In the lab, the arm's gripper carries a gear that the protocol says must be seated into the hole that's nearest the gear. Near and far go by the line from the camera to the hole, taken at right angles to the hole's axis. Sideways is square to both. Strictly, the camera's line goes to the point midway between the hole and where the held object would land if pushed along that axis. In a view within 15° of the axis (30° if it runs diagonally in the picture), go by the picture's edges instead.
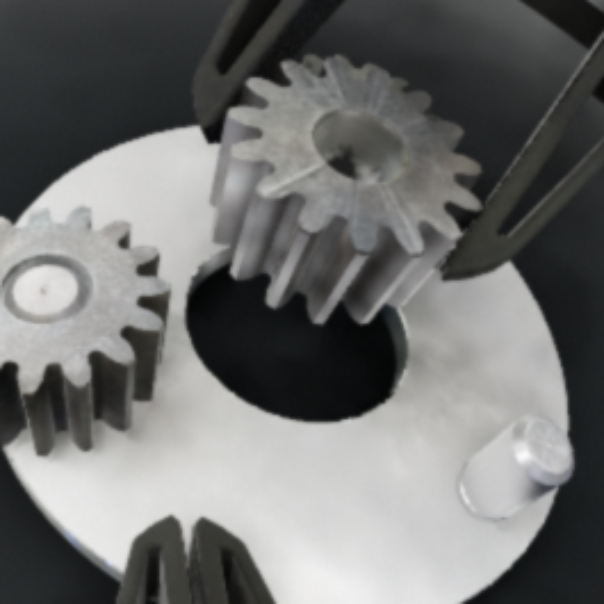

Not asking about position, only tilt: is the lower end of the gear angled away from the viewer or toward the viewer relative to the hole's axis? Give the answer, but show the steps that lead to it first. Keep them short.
Lower end at (320, 227)
20 mm back along its center line: (350, 167)
If it were straight, that would be at (350, 152)
The difference has a component of 12.3 px toward the viewer
At about 3.41 px/mm, that's 12.3 / 3.41 = 3.6 mm
Its top leans asin(3.6 / 20) = 10° that way, so its lower end points away from the viewer
Final answer: away
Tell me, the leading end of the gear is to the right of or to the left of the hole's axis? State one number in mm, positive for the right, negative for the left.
-3.6
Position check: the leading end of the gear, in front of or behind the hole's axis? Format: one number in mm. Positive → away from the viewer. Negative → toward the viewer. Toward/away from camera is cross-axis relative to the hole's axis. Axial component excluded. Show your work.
Lower end at (320, 227), hole at (300, 320)
Gap along the axis ≈ 26.0 mm
Pushed straight in, it lands at (289, 304)
Its miss has a component of 10.0 px away from the viewer
Scale that way ≈ 3.45 px/mm
Offset = 10.0 / 3.45 = 2.9 mm
Final answer: +2.9
